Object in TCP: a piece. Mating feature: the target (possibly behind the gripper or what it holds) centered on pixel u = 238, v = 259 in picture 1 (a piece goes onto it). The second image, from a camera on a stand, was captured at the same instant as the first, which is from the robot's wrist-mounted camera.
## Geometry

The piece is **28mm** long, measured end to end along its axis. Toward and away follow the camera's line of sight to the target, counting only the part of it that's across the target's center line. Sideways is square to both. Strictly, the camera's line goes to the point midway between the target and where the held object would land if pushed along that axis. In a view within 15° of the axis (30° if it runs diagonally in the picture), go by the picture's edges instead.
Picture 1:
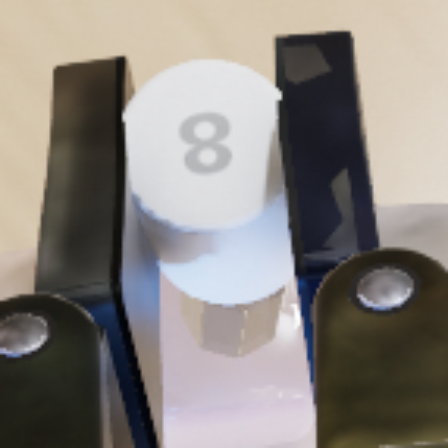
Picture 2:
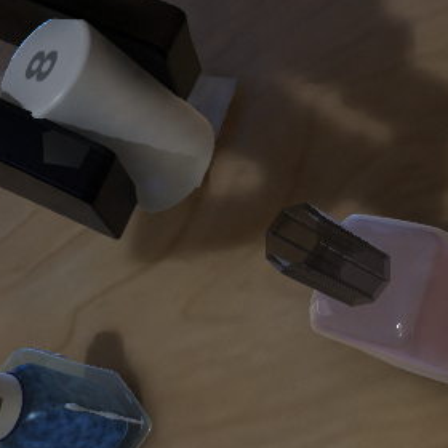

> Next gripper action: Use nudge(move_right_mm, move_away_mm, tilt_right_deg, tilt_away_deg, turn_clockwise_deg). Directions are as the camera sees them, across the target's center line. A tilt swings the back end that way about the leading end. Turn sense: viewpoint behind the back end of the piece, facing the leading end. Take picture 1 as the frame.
nudge(1.2, 4.4, 6, 1, 0)
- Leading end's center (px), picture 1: (231, 223)
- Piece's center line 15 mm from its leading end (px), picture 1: (218, 182)
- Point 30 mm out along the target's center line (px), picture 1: (247, 184)
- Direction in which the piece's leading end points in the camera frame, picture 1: [0.00, 0.29, 0.96]
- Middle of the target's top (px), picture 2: (293, 237)
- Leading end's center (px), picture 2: (170, 162)
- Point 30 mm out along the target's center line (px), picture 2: (181, 177)
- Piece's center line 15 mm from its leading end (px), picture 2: (104, 113)
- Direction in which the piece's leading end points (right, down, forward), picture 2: [0.57, 0.38, 0.73]
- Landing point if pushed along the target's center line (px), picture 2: (280, 223)
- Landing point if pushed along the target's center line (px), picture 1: (225, 293)

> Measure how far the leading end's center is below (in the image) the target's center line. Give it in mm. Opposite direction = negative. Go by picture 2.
-1.2

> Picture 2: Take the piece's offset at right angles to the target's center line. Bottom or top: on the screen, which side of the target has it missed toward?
top
